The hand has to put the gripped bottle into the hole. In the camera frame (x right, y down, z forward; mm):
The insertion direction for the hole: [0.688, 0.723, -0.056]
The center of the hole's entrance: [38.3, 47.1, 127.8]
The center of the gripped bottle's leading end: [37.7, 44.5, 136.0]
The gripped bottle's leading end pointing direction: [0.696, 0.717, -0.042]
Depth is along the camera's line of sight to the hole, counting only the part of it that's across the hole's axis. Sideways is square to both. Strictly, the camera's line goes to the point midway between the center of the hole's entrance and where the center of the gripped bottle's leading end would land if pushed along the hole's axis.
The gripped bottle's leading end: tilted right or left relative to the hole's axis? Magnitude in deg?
1° right
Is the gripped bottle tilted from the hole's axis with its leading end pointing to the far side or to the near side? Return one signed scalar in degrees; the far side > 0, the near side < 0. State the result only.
1
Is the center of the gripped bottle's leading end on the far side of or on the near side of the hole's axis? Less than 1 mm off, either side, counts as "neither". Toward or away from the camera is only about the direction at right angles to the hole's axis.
far side
